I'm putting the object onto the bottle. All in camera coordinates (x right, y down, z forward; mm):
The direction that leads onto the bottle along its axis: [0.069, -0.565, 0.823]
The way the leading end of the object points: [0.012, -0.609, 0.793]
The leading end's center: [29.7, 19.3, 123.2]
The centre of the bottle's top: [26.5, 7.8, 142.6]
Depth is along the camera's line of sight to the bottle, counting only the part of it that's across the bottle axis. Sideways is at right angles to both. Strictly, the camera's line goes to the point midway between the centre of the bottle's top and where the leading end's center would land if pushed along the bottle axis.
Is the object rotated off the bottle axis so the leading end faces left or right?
left
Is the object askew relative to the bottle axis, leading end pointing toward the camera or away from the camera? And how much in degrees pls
toward, 4 deg
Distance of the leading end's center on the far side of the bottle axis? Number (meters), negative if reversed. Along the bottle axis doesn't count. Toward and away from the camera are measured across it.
-0.0003
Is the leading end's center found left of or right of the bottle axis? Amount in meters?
right, 0.0050 m
